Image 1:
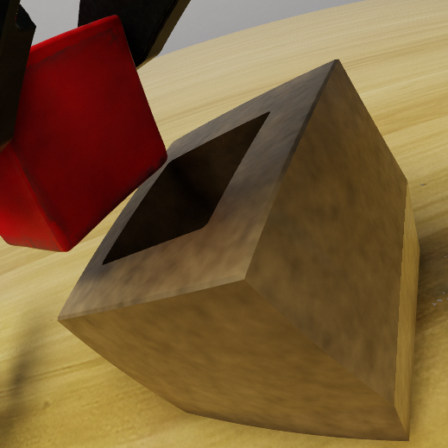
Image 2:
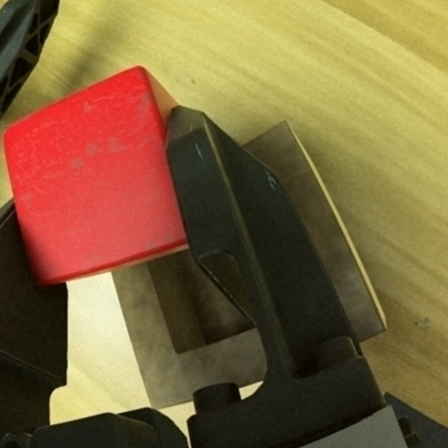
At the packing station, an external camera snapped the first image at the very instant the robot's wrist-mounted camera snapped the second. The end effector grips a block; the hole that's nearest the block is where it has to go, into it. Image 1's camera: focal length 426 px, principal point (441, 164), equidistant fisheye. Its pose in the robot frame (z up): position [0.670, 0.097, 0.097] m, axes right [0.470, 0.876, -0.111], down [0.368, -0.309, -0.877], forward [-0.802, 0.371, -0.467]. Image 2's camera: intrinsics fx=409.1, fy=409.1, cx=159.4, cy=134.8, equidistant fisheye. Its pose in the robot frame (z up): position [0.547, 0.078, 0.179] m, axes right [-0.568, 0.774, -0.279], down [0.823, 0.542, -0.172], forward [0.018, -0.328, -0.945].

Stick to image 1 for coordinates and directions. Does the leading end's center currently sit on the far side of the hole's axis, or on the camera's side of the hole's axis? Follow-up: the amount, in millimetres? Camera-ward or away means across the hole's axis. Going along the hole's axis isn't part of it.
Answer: far side, 18.4 mm
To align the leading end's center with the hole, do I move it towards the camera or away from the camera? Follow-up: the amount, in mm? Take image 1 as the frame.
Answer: towards, 18.4 mm
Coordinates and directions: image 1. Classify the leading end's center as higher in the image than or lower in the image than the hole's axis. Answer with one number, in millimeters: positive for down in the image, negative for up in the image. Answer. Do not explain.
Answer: 22.6
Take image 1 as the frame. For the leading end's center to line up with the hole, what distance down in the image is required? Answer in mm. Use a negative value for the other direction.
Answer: -22.6
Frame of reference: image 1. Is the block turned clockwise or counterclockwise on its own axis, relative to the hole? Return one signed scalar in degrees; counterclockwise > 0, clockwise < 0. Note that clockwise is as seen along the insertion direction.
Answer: -6
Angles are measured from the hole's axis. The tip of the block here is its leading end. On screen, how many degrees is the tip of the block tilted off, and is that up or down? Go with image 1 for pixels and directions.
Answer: 14°, down
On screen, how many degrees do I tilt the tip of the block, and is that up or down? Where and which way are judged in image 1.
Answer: 14°, up
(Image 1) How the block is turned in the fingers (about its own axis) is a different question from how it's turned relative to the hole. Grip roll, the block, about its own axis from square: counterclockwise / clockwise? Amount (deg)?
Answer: clockwise, 5 degrees
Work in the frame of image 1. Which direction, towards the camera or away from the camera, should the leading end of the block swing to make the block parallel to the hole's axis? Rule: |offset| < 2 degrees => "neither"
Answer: towards
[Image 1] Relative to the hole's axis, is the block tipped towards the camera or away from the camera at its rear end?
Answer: towards
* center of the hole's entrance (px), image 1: (182, 186)
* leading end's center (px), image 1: (83, 204)
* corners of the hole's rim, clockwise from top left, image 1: (169, 161), (271, 110), (205, 226), (100, 266)
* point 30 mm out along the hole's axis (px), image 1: (106, 85)
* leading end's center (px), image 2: (145, 192)
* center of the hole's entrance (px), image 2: (213, 270)
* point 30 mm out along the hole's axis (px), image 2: (163, 265)
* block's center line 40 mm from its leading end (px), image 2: (84, 177)
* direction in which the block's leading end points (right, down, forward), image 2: [0.30, 0.21, 0.93]
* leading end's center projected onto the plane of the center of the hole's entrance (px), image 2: (163, 199)
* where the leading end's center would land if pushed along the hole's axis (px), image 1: (110, 234)
